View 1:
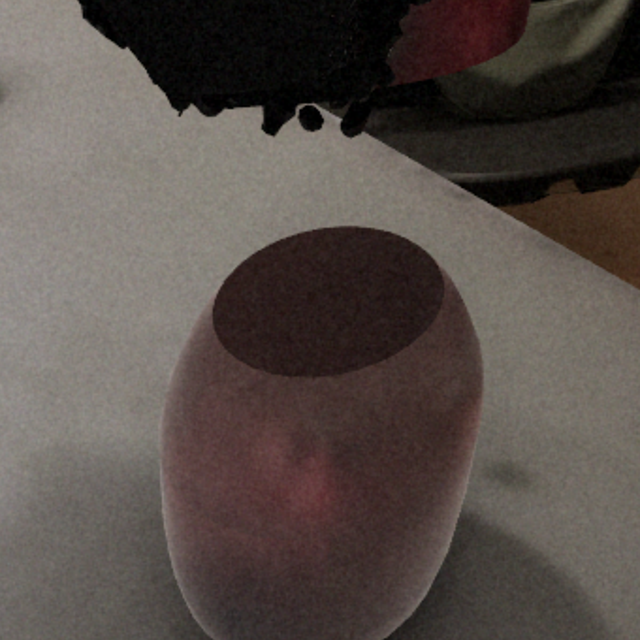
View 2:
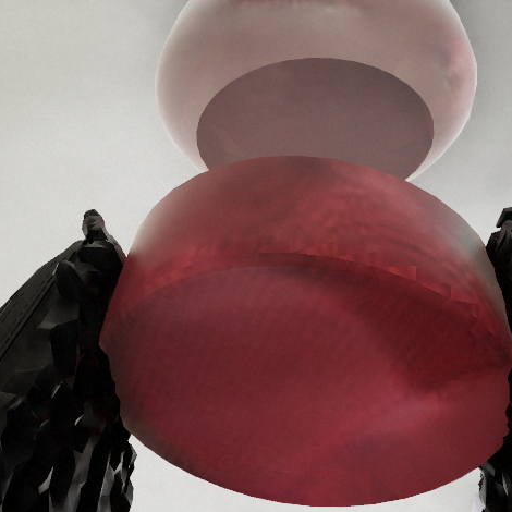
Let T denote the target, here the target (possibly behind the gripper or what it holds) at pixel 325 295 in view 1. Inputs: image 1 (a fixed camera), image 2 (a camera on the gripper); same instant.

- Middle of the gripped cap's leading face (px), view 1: (327, 27)
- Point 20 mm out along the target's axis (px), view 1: (329, 103)
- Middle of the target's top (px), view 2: (314, 138)
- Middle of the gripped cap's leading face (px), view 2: (311, 294)
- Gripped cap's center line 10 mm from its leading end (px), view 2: (303, 371)
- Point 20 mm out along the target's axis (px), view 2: (316, 244)
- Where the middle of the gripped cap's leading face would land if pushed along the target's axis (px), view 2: (310, 142)
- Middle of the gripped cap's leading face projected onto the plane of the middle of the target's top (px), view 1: (322, 292)
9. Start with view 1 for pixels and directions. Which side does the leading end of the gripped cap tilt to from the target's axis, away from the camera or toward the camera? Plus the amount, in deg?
3° toward
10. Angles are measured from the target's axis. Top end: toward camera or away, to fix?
toward
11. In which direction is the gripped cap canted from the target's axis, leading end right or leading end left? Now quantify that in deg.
3° left
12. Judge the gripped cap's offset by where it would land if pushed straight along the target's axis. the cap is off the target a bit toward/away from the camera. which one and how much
away, 0.7 mm
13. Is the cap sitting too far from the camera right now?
Yes
